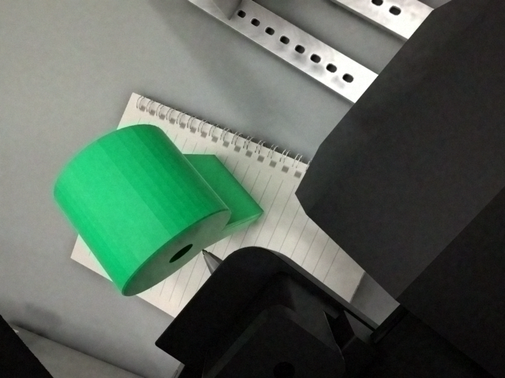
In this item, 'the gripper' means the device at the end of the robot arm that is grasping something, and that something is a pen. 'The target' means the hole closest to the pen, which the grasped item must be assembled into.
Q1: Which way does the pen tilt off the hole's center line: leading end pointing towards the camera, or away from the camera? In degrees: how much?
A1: away, 15°

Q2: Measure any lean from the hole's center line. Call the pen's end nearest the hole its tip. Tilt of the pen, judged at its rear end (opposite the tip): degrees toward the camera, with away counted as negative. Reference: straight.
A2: 15°

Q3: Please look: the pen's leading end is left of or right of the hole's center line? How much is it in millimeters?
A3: right, 7.9 mm

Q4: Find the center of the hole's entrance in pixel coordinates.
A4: [181, 253]

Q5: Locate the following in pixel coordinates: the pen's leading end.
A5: [202, 249]

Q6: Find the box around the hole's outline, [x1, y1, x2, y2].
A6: [169, 243, 192, 262]

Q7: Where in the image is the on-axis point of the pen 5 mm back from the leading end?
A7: [209, 258]
